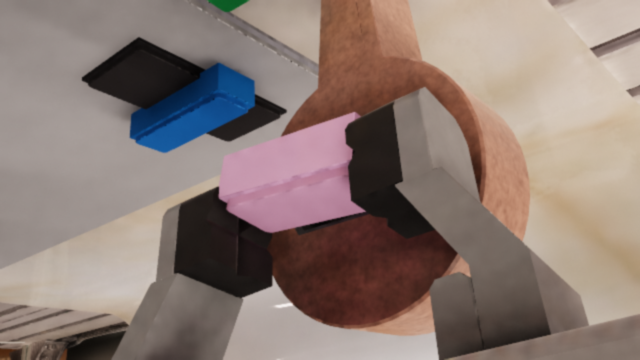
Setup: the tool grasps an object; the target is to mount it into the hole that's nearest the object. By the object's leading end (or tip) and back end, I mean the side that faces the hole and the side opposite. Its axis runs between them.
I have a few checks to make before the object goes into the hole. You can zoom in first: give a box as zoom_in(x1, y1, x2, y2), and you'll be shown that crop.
zoom_in(230, 50, 540, 360)
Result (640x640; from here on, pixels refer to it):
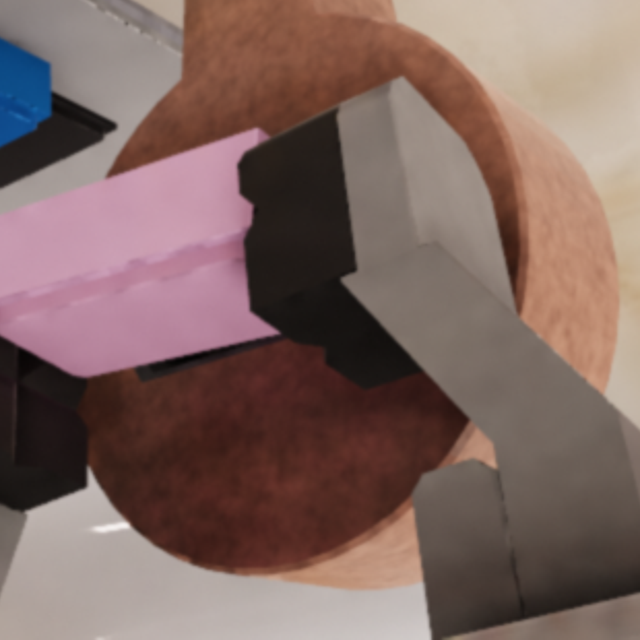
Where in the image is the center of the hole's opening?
(259,280)
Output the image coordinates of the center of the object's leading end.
(209,303)
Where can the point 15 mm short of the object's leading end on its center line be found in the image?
(111,236)
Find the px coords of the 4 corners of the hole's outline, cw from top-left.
(139,267), (389,173), (404,296), (143,376)
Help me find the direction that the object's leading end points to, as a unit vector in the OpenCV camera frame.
[0.60, 0.42, 0.69]
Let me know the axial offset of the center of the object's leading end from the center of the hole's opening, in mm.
9.2 mm
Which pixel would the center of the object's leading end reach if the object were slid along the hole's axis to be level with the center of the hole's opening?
(266,324)
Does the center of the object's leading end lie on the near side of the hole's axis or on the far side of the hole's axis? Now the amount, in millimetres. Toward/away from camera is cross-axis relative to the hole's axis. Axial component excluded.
near side, 3.0 mm
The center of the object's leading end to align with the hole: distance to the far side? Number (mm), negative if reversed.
3.0
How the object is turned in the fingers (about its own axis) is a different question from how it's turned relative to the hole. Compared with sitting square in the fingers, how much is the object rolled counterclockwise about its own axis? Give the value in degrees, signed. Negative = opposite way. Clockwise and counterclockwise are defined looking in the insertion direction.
-8.9
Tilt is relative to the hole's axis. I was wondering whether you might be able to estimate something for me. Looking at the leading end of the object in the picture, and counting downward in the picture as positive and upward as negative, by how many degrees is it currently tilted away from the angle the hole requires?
+9.8°
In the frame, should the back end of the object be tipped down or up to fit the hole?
down
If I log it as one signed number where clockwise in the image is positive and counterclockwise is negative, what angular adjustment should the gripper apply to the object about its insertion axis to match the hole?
-2.1°
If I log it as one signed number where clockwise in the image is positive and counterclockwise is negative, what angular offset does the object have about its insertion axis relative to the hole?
2.1°
